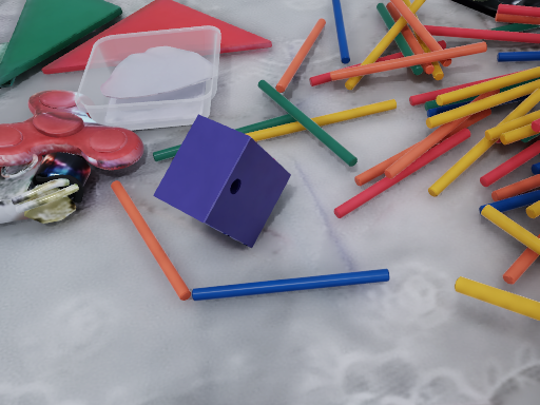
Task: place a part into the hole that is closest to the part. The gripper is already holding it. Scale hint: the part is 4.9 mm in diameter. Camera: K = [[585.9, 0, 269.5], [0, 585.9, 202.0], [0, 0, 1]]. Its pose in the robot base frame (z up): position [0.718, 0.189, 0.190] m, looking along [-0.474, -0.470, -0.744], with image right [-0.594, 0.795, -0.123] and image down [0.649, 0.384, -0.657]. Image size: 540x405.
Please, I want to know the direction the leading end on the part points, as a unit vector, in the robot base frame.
[-0.01, -0.97, -0.23]
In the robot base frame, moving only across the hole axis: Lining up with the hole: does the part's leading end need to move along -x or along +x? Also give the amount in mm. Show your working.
Move toward the bottom of the picture ≈ 2.7 mm, along [0.84, 0.00, -0.54]
Move to the far side ≈ -1.4 mm, along [-0.54, 0.00, -0.84]
x: 2.7 × 0.84 + -1.4 × -0.54 = 3.0 mm
Answer: 3.0 mm +x
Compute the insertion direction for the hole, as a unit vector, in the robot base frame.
[0.00, -1.00, 0.00]
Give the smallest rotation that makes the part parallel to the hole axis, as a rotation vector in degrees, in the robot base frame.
[-13, 0, 1]
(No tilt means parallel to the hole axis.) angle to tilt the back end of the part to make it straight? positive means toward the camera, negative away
-12°
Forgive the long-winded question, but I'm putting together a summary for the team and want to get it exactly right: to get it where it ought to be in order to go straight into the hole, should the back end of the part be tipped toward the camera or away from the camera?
Away
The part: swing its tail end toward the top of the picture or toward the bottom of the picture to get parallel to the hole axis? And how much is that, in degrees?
7° down
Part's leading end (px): [457, 283]
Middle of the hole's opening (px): [235, 186]
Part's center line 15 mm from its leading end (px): [507, 300]
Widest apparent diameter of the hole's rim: 17 px
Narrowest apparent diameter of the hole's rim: 9 px
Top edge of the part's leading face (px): [460, 276]
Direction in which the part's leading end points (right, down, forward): [-0.74, -0.23, 0.64]
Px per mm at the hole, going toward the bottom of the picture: 2.8
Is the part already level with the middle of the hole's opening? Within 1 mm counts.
No
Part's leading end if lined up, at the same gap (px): [452, 291]
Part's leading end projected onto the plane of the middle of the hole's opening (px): [240, 180]
